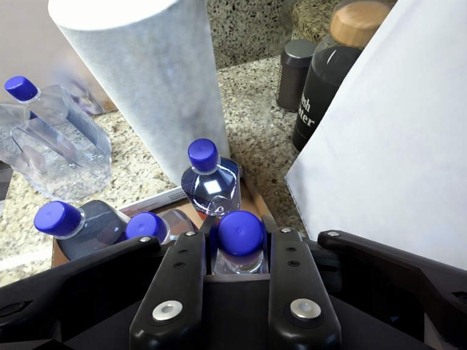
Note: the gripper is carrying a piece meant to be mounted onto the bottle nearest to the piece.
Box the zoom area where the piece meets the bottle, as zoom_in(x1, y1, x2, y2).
zoom_in(190, 210, 290, 310)
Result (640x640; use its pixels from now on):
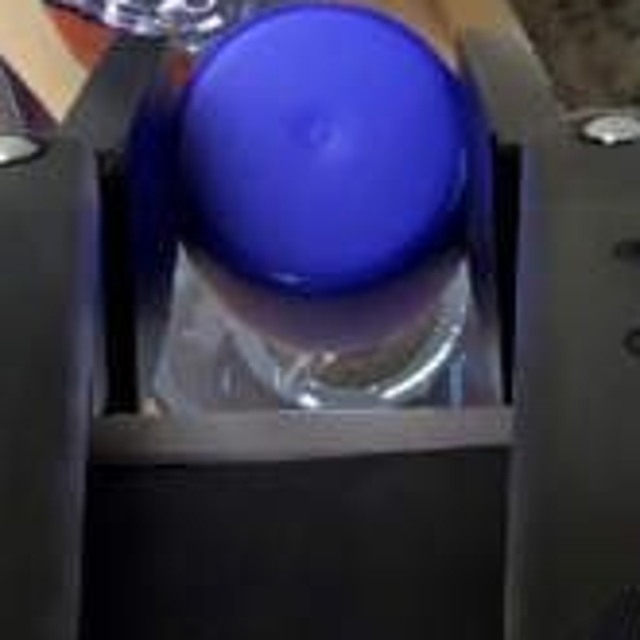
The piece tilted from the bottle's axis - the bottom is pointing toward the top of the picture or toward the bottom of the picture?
down
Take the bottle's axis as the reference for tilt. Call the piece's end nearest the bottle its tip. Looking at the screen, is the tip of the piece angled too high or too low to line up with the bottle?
Too low
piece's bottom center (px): [327, 211]
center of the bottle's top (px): [339, 258]
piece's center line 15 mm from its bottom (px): [322, 160]
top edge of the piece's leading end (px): [326, 79]
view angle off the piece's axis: 18.1 degrees
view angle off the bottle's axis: 9.4 degrees
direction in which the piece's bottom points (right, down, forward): [0.06, 0.58, 0.81]
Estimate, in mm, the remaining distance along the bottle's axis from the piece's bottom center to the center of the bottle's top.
Can't tell exactly when looking along the axis: probably 22 to 41 mm. A look from the side would settle it.
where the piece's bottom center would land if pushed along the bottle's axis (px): [338, 259]
